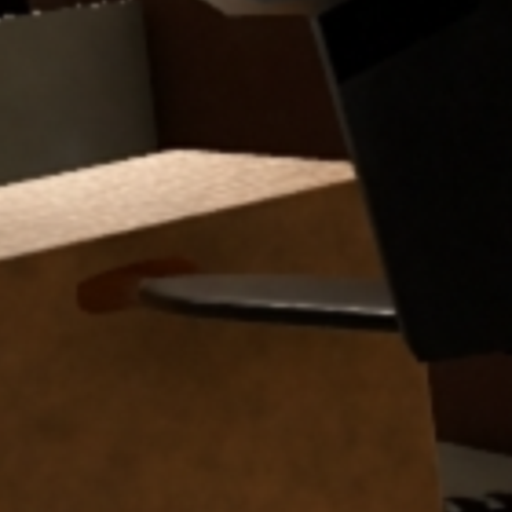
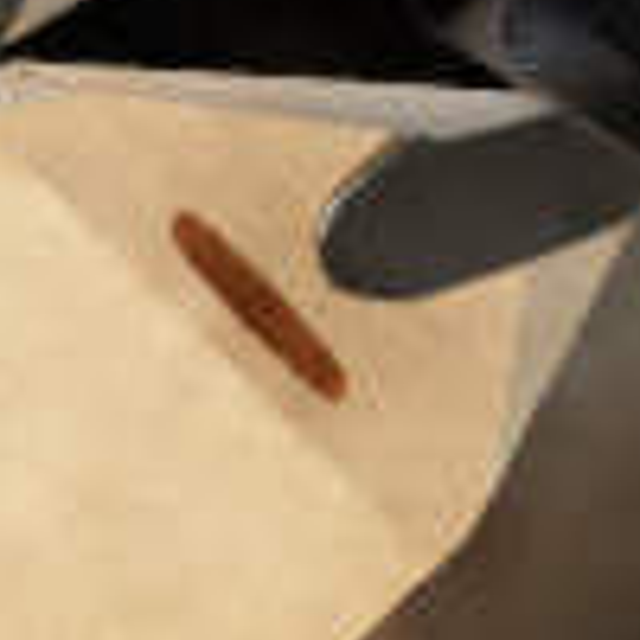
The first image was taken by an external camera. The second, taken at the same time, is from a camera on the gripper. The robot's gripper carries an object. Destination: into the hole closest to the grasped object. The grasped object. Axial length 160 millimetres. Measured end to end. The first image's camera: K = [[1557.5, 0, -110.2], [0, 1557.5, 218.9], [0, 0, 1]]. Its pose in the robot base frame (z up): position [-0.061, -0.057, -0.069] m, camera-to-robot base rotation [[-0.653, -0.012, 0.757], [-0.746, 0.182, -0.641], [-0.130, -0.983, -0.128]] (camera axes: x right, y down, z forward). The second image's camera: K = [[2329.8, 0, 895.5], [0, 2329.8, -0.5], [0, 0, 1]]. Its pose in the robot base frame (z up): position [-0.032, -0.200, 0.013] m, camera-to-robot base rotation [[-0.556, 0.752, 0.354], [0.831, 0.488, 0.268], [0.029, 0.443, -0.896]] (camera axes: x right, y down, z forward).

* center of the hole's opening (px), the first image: (138, 285)
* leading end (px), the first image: (157, 291)
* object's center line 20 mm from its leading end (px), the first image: (259, 296)
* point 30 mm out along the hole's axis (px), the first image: (293, 324)
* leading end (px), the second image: (332, 271)
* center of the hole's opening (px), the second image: (261, 308)
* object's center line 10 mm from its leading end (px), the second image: (463, 194)
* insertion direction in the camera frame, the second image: [-0.83, 0.51, 0.23]
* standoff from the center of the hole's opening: 5.0 mm
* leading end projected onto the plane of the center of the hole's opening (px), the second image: (266, 313)
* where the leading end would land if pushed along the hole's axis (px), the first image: (135, 285)

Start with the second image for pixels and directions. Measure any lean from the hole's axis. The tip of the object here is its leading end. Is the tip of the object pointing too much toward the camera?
No

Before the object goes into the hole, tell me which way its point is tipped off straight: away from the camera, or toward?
Away

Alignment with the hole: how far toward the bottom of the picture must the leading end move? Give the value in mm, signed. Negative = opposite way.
-0.4

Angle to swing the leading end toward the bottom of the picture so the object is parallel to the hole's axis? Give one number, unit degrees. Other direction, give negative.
1
